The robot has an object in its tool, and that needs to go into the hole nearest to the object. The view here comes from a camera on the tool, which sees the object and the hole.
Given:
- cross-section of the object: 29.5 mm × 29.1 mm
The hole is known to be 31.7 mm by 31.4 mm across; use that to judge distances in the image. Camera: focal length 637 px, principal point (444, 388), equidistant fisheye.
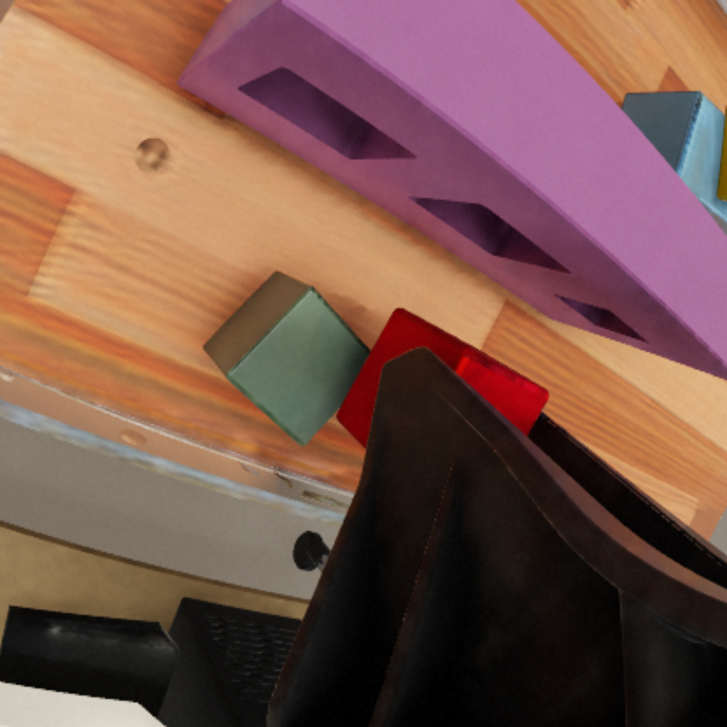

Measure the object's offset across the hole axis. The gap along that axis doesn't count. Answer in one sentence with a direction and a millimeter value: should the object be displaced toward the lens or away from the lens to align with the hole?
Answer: It should be displaced 6.0 mm away from the lens.

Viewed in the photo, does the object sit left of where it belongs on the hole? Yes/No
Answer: No

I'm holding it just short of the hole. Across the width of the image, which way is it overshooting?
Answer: To the right.

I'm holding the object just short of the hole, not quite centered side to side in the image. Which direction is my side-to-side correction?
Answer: Leftward.

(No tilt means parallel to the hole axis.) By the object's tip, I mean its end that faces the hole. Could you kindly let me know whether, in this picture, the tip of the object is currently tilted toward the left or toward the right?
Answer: The tip is tilted toward the right.

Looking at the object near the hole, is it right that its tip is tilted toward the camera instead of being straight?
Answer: Yes
